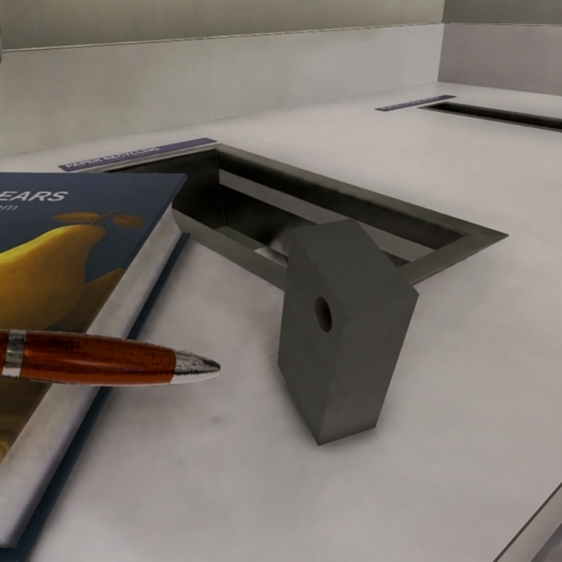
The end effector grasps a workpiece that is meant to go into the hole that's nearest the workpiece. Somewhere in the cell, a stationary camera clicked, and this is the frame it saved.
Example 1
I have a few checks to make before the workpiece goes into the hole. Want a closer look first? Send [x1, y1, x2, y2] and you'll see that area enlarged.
[30, 140, 350, 460]
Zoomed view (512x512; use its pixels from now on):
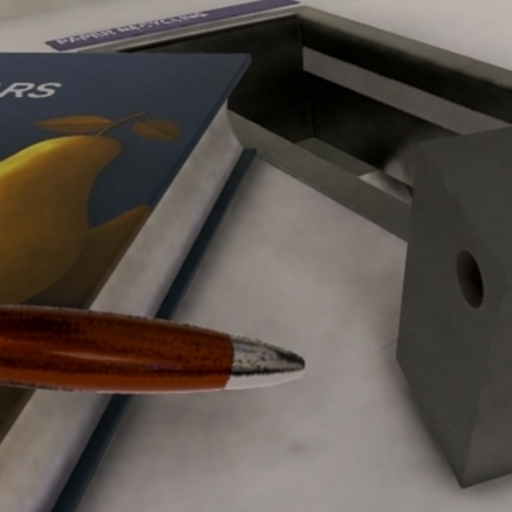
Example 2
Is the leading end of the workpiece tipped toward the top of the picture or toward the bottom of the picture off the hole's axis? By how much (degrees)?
Down, 17.4°
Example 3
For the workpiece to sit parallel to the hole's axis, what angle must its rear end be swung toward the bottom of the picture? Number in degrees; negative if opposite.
17.4
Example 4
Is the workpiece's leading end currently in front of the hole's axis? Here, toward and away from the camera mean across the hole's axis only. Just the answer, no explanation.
No
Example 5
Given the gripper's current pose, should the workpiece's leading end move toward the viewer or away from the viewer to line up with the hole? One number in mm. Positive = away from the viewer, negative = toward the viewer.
-5
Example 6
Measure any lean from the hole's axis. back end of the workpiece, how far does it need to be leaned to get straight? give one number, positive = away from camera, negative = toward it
+14.4°
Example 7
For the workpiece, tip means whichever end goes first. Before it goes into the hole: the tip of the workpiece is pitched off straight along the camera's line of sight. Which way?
Away from the lens
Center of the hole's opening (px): [469, 279]
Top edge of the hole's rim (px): [462, 249]
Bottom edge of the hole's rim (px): [477, 308]
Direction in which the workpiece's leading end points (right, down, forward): [0.86, 0.15, 0.49]
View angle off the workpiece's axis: 65.9°
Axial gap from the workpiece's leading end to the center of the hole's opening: 35 mm
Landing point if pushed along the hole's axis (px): [471, 323]
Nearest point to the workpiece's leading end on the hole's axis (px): [295, 319]
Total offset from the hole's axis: 10 mm
